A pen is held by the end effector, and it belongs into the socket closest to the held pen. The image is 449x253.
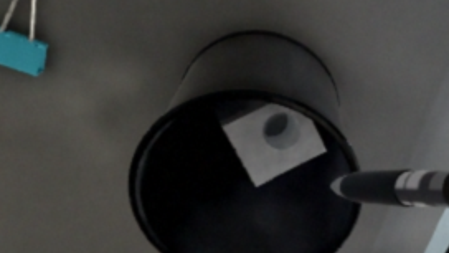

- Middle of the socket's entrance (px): [282, 131]
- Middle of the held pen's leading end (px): [333, 186]
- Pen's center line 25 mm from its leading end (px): [365, 187]
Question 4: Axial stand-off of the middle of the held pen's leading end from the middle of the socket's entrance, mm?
Hard to tell when looking along the axis: probably 45 to 73 mm. A side view would settle it.
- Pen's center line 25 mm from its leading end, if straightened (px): [353, 206]
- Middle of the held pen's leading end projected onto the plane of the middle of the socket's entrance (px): [302, 154]
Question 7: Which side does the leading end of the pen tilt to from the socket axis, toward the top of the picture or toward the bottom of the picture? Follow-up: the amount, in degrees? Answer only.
13.4° down
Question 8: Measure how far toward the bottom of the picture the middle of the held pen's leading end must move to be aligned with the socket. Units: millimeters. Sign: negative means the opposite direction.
-10.9
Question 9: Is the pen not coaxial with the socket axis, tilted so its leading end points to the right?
No
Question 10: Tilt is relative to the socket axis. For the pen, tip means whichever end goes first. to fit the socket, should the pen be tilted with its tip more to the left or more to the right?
right
